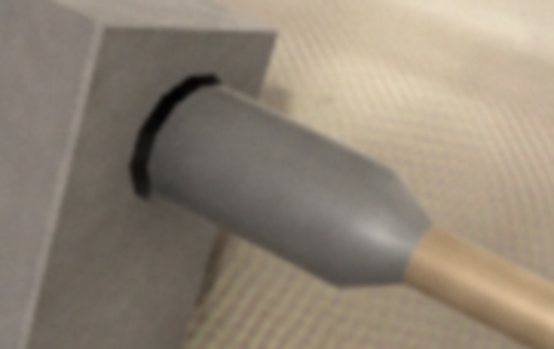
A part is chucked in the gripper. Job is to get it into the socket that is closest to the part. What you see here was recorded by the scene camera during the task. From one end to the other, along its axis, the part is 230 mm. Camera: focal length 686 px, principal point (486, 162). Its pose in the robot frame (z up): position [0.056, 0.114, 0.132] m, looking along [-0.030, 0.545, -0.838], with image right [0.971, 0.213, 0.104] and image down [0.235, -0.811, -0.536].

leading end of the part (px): (195, 142)
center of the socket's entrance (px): (184, 139)
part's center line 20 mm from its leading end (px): (352, 221)
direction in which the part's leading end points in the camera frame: [-0.89, -0.42, 0.16]
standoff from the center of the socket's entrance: 1.3 mm
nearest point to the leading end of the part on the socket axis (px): (193, 143)
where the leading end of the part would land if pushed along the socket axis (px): (185, 137)
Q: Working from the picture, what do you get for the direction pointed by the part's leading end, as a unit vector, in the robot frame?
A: [-0.97, 0.23, 0.00]
